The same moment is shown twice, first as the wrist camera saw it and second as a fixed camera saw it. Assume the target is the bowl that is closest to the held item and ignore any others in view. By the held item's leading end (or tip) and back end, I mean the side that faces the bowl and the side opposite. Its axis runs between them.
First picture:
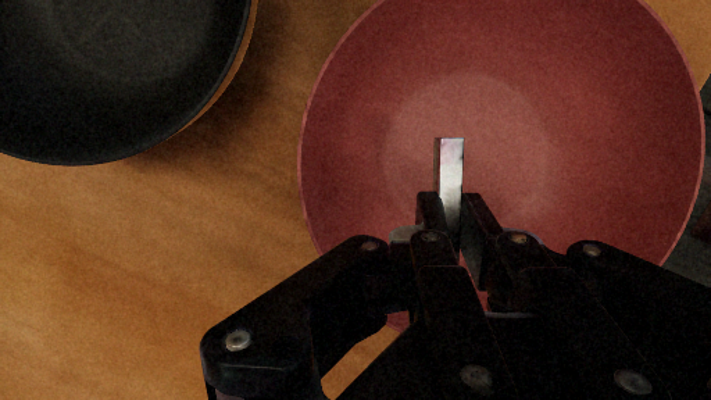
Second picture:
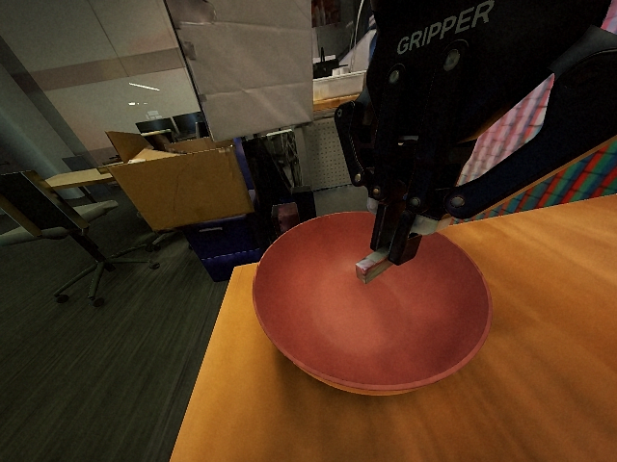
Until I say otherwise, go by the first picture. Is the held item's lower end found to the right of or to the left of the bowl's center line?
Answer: Left
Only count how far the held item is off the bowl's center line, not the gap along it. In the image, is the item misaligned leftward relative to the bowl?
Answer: Yes
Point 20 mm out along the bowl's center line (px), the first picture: (511, 178)
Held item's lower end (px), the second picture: (389, 260)
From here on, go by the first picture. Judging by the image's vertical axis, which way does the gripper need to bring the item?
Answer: Up
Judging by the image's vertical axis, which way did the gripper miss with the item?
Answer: Down
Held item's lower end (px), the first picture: (442, 206)
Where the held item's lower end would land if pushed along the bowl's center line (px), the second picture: (388, 267)
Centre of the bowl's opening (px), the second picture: (353, 259)
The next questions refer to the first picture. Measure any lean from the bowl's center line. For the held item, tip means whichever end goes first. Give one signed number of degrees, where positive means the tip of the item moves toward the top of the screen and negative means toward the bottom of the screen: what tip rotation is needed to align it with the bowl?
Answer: 3
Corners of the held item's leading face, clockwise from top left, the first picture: (433, 137), (456, 137), (451, 273), (429, 273)
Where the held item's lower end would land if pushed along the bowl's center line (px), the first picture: (440, 203)
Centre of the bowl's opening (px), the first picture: (496, 171)
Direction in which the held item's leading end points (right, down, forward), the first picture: [0.00, -0.14, 0.99]
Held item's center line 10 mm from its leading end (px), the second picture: (389, 250)
